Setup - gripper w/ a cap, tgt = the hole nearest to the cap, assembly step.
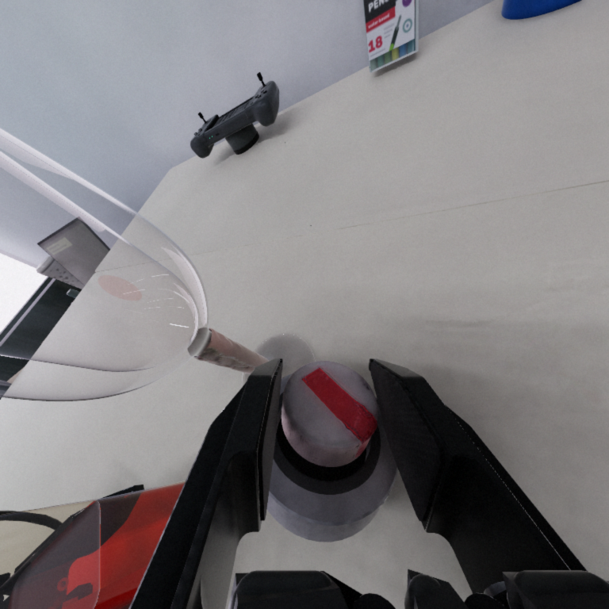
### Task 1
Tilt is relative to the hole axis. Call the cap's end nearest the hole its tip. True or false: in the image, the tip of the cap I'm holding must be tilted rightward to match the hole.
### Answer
True

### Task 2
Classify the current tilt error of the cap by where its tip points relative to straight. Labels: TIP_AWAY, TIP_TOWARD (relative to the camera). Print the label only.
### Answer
TIP_AWAY

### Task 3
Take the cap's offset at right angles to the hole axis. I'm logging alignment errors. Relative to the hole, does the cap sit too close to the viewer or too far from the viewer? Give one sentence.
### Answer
It sits too far from the viewer.
